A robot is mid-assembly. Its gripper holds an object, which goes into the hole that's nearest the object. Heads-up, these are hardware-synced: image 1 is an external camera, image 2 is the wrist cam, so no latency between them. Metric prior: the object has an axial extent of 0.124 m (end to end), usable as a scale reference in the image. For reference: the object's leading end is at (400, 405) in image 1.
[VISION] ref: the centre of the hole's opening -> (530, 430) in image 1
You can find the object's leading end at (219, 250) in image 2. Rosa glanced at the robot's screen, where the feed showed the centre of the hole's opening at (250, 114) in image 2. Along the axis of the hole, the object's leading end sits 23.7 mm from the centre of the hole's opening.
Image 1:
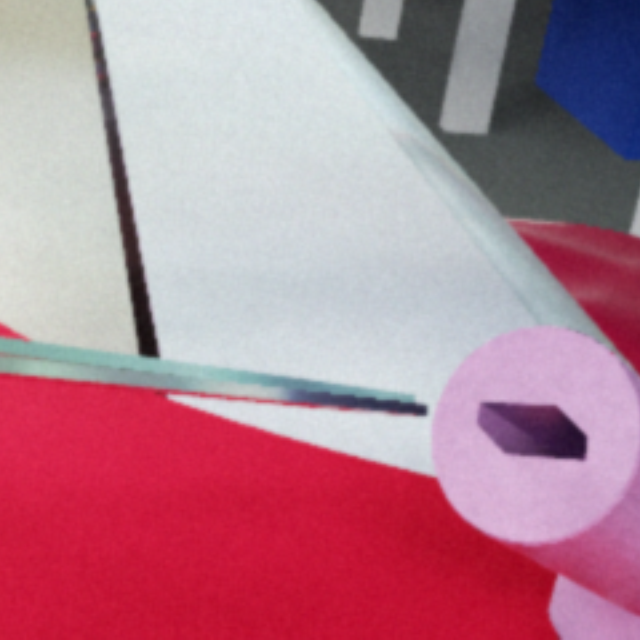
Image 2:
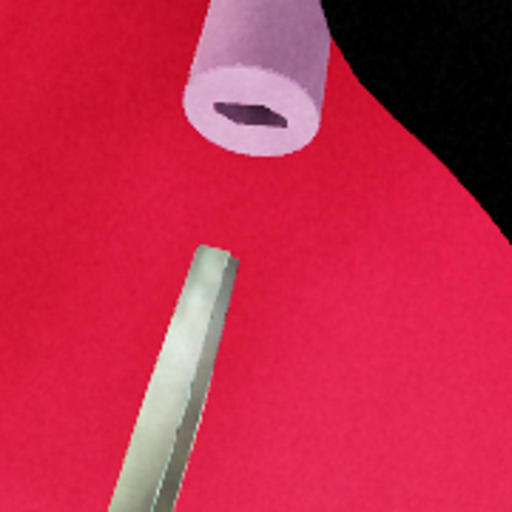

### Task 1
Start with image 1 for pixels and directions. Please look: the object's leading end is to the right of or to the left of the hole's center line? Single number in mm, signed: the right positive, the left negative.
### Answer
-3
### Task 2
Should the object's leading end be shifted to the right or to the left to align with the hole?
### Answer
right
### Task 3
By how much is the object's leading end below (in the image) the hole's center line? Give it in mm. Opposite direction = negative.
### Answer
4
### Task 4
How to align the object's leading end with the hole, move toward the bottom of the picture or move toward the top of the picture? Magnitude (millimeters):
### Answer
4 mm up
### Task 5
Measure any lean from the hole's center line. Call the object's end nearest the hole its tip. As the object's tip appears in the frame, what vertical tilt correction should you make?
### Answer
Tip tilted down
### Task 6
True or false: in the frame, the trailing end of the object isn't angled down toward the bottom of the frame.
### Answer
False
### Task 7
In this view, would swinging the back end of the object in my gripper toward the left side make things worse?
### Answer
Yes
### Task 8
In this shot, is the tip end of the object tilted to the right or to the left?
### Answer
It's tilted to the right.
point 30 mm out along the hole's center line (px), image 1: (388, 329)
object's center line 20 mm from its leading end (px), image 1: (246, 386)
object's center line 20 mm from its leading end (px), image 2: (183, 373)
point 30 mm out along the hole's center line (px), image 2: (215, 271)
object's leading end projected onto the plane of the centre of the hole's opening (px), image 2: (245, 132)
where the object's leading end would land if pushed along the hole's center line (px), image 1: (512, 475)
